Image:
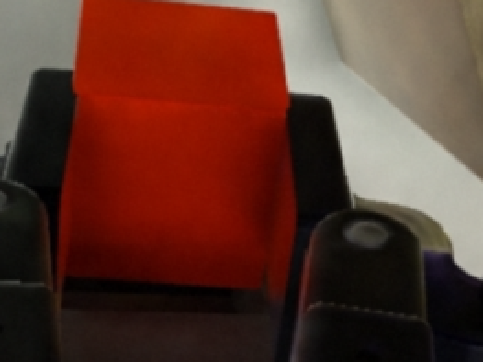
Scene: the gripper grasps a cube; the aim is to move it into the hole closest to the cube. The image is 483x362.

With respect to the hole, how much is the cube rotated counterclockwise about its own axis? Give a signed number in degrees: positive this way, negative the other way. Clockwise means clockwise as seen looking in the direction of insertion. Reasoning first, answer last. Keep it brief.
Across its leading end, its midline runs from (61, 214) to (254, 229)
Matched to the hole, that would run from (61, 218) to (254, 225)
So it's rolled about 4° clockwise
So: -4
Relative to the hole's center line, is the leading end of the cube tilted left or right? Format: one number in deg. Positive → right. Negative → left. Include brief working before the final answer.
Leading end at (159, 221)
20 mm back along its center line: (175, 108)
If it were straight, that would be at (173, 92)
The difference has a component of 3.9 px right
At about 6.98 px/mm, that's 3.9 / 6.98 = 0.6 mm
Its back end leans asin(0.6 / 20) = 2° that way, so its leading end points left
So: -2
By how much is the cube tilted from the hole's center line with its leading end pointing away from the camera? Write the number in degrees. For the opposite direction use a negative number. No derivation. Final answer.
17
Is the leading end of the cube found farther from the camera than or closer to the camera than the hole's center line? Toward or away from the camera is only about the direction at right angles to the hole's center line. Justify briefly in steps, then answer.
Leading end at (159, 221), hole at (155, 271)
Gap along the axis ≈ 8.9 mm
Pushed straight in, it lands at (153, 277)
Its miss has a component of 6.6 px closer to the camera
Scale that way ≈ 2.44 px/mm
Offset = 6.6 / 2.44 = 2.7 mm
So: Closer
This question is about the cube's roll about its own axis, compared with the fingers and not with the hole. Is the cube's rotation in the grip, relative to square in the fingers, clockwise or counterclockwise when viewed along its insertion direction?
Counterclockwise
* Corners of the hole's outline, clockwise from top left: (50, 231), (238, 239), (272, 315), (57, 309)
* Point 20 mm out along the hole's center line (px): (169, 146)
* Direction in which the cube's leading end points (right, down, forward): [-0.18, 0.85, 0.49]
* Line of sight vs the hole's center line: 69 degrees
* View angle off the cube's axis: 54 degrees
